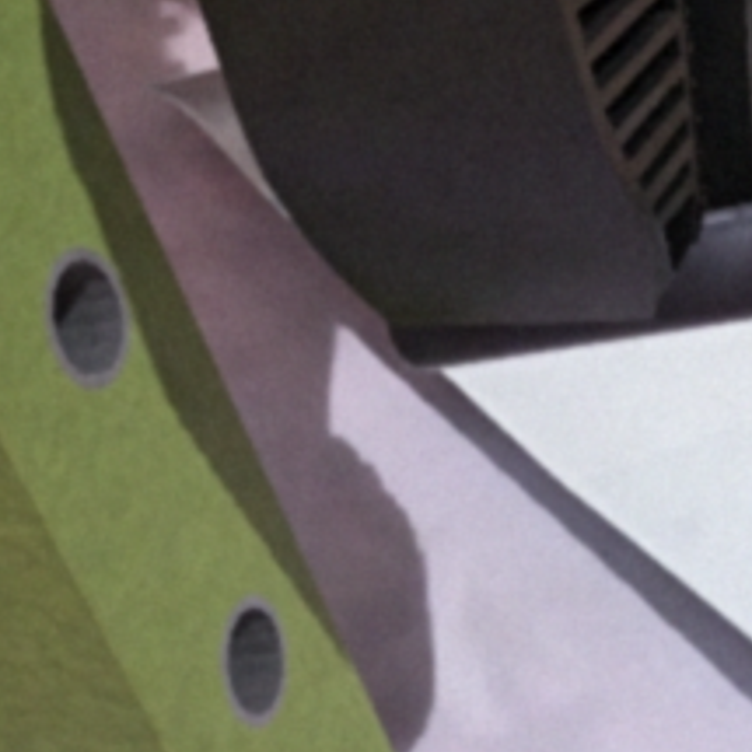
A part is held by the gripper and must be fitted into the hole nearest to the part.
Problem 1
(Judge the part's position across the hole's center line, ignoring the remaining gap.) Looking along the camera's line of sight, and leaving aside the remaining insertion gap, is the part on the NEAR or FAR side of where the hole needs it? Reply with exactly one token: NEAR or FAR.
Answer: FAR
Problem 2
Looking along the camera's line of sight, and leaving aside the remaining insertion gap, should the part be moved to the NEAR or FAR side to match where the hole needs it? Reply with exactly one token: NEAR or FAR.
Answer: NEAR
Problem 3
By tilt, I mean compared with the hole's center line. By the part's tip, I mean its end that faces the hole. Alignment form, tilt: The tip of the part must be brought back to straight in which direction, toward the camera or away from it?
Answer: The tip must be brought back 11° toward the camera.
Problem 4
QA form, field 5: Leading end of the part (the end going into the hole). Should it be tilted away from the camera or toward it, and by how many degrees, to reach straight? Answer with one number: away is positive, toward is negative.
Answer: -11°
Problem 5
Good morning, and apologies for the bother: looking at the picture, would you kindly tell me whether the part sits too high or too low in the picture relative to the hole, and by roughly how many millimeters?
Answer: Too low, by 4.0 mm
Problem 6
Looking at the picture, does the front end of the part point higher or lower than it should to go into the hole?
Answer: lower
